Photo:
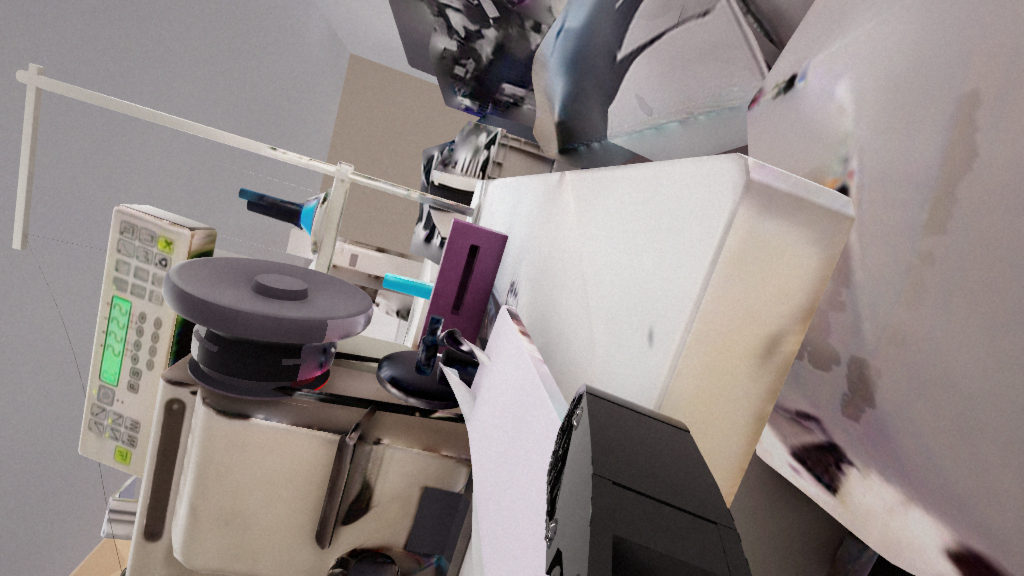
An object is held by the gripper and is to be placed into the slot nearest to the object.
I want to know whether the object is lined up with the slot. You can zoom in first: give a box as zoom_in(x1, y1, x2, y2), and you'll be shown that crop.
zoom_in(260, 86, 750, 576)
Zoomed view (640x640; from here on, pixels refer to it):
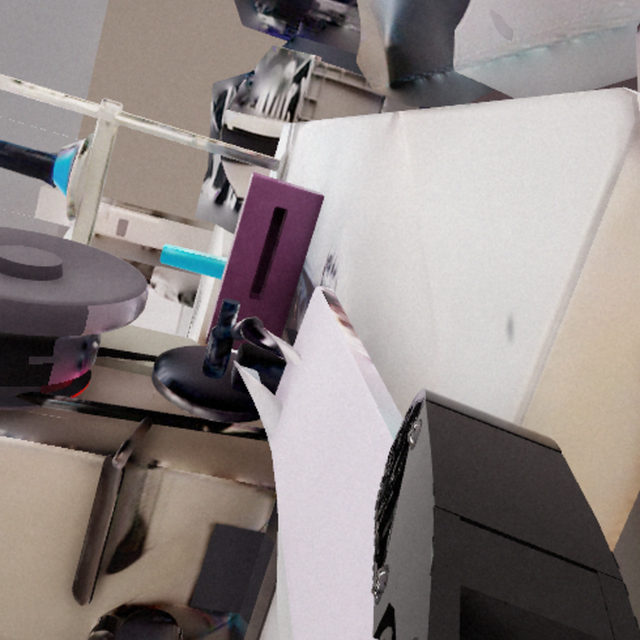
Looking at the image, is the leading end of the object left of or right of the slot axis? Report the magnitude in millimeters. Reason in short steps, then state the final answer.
Leading end at (299, 353), slot at (268, 254)
Gap along the axis ≈ 179.2 mm
Pushed straight in, it lands at (274, 267)
Its miss has a component of 6.3 px right
Scale that way ≈ 1.25 px/mm
Offset = 6.3 / 1.25 = 5.0 mm
=> right, 5.0 mm
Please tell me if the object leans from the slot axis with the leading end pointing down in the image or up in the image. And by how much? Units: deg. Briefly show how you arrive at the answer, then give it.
Leading end at (299, 353)
50 mm back along its center line: (312, 403)
If it were straight, that would be at (312, 398)
The difference has a component of 4.5 px down in the image
At about 2.17 px/mm, that's 4.5 / 2.17 = 2.1 mm
Its tail end leans asin(2.1 / 50) = 2° that way, so its leading end points up in the image
=> up, 2°
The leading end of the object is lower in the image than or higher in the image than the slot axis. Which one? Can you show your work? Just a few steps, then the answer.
Leading end at (299, 353), slot at (268, 254)
Gap along the axis ≈ 179.2 mm
Pushed straight in, it lands at (274, 267)
Its miss has a component of 13.6 px down in the image
Scale that way ≈ 1.21 px/mm
Offset = 13.6 / 1.21 = 11.2 mm
=> lower
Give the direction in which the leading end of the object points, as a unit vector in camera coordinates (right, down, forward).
[-0.17, -0.27, 0.95]
